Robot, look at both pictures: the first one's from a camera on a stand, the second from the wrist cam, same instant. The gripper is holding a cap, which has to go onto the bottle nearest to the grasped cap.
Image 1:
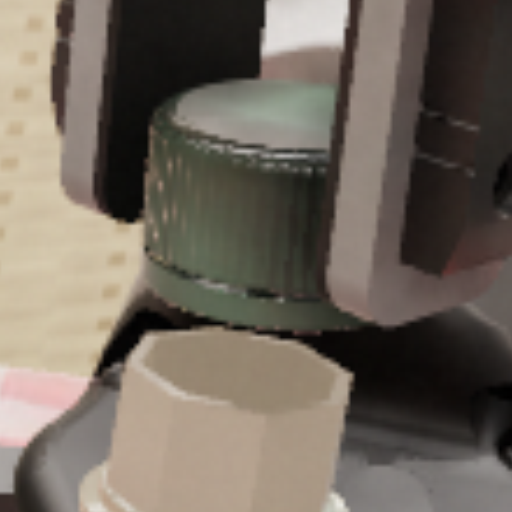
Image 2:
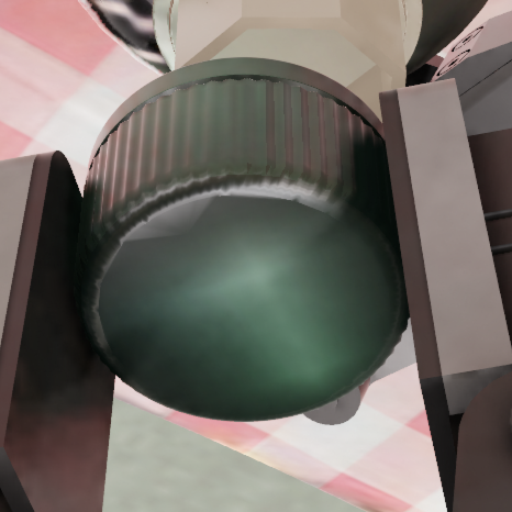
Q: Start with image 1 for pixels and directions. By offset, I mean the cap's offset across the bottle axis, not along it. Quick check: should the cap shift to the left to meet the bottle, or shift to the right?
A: It should shift to the left.
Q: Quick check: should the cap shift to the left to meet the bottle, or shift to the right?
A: It should shift to the left.
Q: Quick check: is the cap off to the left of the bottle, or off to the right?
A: It's off to the right.
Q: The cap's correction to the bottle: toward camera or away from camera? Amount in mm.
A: Away from camera, 3 mm.
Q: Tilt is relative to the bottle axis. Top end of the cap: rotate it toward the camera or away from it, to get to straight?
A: Away
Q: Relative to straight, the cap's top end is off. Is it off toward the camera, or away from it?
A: toward
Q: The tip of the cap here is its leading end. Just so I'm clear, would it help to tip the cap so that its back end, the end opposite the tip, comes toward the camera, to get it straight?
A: No
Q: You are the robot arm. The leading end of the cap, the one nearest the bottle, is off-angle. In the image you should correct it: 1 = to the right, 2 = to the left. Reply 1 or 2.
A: 2
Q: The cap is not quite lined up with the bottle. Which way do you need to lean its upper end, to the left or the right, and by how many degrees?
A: To the right, 4°
